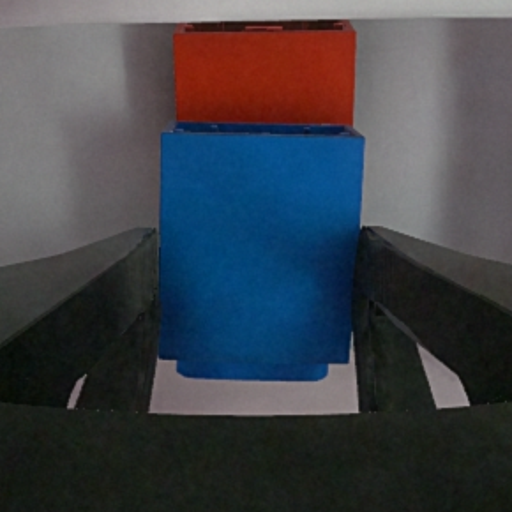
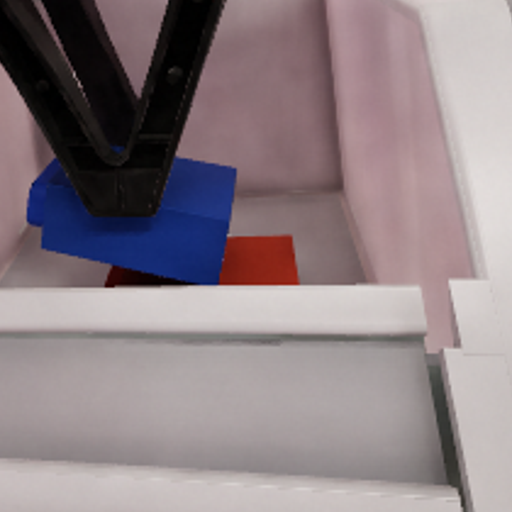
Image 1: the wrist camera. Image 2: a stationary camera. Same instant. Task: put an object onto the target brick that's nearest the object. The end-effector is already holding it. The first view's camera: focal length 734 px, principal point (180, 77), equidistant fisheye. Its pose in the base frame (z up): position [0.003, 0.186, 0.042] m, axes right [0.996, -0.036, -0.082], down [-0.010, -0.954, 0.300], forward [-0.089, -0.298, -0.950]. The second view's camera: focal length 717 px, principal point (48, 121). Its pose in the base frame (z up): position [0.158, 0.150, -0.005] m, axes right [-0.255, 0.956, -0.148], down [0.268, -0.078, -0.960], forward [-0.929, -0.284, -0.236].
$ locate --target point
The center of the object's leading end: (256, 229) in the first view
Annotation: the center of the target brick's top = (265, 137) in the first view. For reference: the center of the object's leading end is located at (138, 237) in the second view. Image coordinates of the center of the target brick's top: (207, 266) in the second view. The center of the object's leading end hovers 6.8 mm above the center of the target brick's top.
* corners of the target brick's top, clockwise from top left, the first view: (171, 32), (358, 30), (348, 230), (179, 231)
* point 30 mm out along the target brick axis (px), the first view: (270, 216)
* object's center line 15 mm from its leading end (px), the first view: (258, 253)
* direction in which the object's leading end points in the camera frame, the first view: [0.08, -0.05, 1.00]
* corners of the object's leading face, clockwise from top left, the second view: (76, 196), (226, 227), (217, 290), (39, 249)
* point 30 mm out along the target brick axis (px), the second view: (194, 140)
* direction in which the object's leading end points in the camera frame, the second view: [-0.09, 0.95, 0.31]
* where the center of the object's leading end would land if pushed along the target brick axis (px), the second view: (142, 264)
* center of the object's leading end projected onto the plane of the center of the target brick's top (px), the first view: (256, 211)

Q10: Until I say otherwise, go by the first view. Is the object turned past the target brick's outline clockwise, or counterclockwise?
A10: clockwise

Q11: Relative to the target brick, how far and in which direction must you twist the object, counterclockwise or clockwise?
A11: Twist it 2° counterclockwise.

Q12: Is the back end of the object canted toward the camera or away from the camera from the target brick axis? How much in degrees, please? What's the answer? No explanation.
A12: toward, 14°

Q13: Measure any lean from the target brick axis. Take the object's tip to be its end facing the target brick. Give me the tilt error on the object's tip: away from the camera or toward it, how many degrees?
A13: Away from the camera, 14°

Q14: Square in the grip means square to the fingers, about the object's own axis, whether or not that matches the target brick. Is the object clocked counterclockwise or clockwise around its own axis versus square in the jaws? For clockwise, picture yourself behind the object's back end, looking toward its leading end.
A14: clockwise

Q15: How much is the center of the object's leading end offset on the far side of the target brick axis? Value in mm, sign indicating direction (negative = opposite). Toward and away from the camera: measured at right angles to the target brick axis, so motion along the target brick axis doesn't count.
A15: 15.0

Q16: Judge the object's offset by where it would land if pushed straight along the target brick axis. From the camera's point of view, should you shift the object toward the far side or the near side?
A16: The near side
